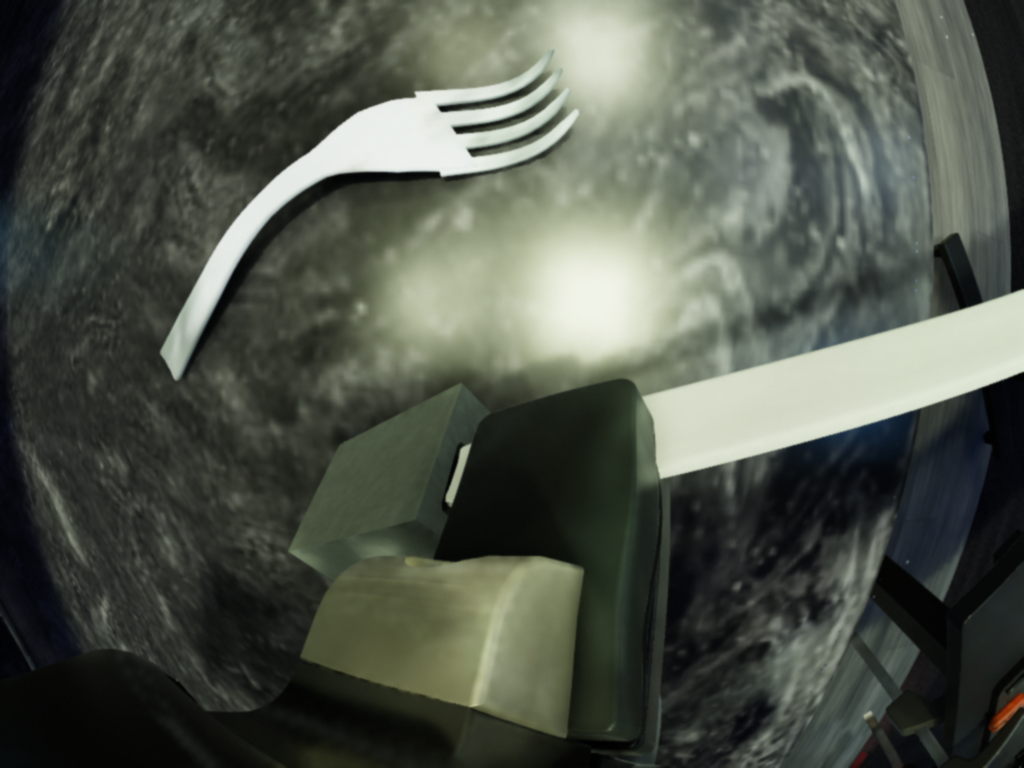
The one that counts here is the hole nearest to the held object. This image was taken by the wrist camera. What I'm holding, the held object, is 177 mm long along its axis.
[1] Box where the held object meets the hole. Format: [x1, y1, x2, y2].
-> [160, 150, 760, 750]
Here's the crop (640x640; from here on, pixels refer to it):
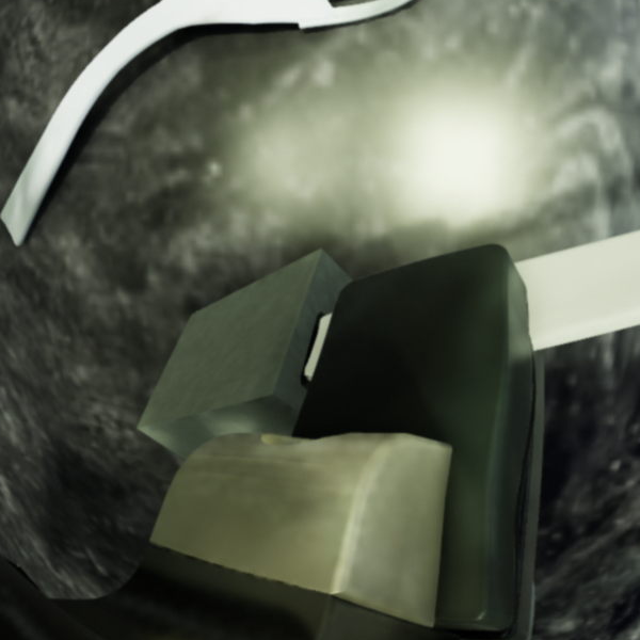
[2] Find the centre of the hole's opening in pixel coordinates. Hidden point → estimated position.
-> [319, 352]
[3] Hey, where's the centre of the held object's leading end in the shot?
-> [319, 350]
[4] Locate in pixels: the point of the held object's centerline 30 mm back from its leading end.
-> [543, 304]
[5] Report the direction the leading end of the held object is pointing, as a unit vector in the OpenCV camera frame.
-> [-0.85, 0.25, 0.46]
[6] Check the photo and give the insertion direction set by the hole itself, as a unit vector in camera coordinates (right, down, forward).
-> [-0.79, 0.37, 0.50]
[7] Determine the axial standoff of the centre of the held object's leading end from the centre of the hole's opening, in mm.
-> 5.4 mm
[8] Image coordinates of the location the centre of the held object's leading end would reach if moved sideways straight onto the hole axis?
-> [346, 343]
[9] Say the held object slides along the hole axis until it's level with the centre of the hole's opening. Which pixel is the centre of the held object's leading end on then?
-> [291, 359]
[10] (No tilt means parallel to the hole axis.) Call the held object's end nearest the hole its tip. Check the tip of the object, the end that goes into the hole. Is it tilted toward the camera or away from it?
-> Toward the camera
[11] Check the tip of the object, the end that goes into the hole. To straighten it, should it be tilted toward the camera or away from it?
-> Away from it
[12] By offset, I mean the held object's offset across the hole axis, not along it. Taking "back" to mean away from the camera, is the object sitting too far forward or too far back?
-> too far forward
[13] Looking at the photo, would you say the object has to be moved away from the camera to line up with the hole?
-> Yes
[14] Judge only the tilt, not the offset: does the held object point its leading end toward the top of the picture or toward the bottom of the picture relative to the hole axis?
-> up
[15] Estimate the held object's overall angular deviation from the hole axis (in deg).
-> 8°
